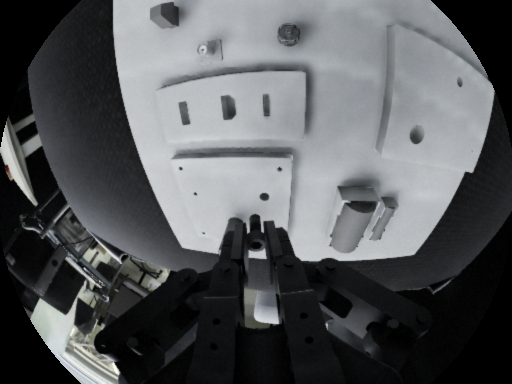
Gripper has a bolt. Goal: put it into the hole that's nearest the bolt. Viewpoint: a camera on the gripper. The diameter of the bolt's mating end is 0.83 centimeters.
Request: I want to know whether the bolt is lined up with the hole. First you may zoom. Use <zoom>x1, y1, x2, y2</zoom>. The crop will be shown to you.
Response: <zoom>210, 150, 310, 250</zoom>
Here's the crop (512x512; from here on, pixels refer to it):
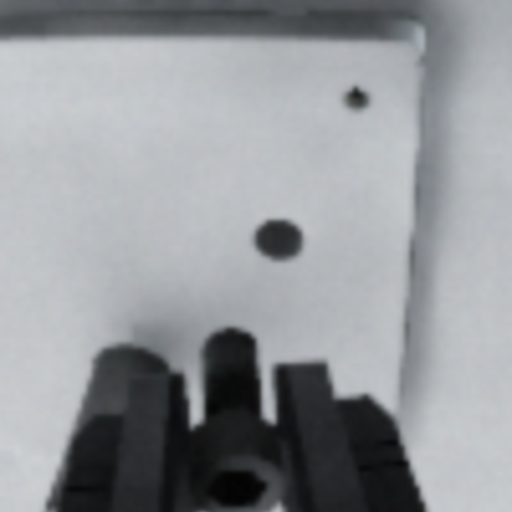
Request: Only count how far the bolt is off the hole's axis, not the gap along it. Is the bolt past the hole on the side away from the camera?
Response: No
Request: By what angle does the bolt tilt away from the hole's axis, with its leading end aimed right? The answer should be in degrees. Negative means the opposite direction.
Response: -10
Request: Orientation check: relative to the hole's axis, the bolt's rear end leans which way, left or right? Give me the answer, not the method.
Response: Right
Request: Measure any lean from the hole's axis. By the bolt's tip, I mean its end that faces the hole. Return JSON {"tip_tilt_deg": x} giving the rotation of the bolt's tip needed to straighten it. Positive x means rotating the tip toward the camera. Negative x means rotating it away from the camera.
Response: {"tip_tilt_deg": 8}
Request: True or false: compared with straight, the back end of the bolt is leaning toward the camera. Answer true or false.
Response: true
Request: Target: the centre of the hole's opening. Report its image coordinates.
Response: (279, 240)
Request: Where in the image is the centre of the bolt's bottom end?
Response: (229, 348)
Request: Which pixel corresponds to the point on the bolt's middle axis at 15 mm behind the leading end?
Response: (233, 417)
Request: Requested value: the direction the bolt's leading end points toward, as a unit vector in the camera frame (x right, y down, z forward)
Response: [-0.04, -0.51, 0.86]
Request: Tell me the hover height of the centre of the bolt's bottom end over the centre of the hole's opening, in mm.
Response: 31
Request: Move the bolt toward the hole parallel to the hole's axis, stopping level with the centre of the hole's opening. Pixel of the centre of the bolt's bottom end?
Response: (256, 220)
